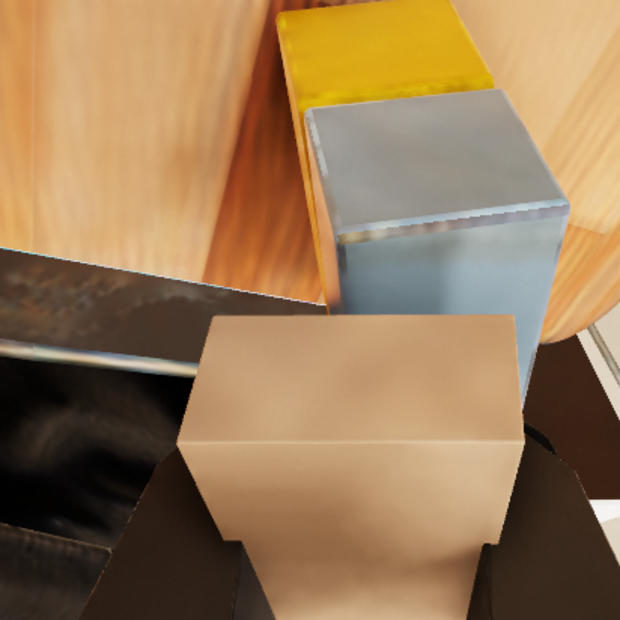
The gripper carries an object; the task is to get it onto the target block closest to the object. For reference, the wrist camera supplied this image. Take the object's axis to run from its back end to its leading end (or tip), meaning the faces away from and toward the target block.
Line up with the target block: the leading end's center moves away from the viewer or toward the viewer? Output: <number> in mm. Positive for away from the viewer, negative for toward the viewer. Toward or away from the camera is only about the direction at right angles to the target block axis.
5
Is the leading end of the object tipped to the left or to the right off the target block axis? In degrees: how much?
Right, 12 deg
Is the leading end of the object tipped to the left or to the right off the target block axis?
Right
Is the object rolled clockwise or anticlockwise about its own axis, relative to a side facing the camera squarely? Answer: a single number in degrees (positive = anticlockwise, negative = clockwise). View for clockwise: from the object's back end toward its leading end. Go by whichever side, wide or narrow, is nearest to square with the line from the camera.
3
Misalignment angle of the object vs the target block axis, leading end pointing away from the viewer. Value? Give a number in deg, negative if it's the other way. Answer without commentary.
2
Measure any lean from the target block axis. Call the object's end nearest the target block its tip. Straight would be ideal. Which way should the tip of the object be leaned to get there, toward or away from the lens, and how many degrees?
Toward the lens, 2°
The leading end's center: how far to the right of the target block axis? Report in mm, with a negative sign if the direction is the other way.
-13
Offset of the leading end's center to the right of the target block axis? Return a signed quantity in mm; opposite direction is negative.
-13
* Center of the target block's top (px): [444, 385]
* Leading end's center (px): [374, 476]
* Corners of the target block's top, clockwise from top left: [331, 234], [578, 201], [510, 472], [361, 499]
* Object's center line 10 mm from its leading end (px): [371, 545]
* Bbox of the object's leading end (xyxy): [211, 312, 515, 569]
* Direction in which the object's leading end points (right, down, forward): [0.01, -0.80, 0.59]
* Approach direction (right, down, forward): [-0.20, -0.79, 0.58]
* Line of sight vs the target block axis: 53 deg
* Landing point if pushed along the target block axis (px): [355, 388]
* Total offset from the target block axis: 14 mm
